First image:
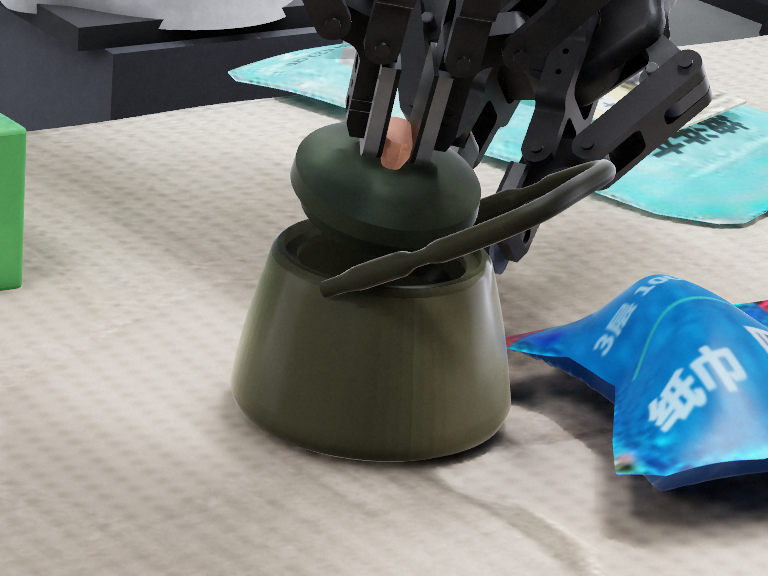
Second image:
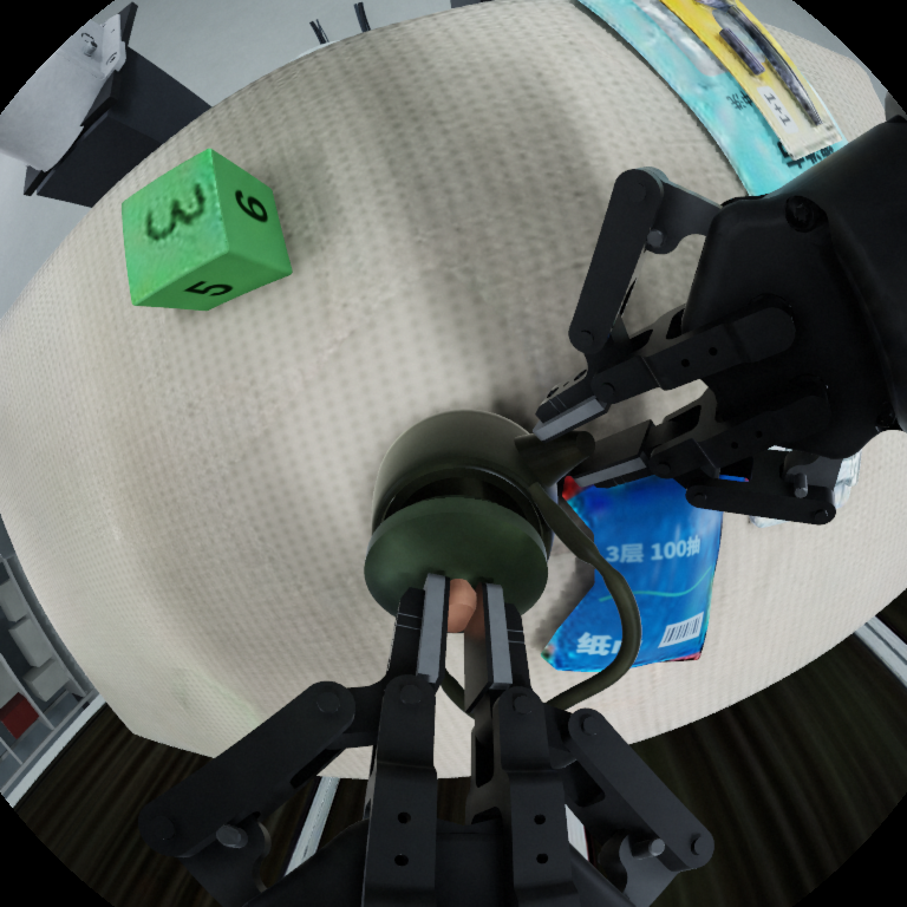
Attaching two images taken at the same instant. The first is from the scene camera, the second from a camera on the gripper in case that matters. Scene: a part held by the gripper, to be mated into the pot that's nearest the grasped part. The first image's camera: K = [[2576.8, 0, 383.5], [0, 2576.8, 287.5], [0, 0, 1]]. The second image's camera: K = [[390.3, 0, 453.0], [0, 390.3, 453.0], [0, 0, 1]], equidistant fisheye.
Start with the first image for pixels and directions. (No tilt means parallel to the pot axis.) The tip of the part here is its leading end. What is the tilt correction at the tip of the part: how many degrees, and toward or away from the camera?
14° toward the camera
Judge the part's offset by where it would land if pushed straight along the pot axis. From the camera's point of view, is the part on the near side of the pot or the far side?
The far side.
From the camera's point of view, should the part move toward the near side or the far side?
Toward the near side.
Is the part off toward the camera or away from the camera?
away from the camera
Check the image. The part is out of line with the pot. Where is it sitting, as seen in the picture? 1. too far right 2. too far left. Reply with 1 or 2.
2
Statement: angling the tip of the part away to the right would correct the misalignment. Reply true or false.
true
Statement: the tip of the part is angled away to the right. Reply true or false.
false
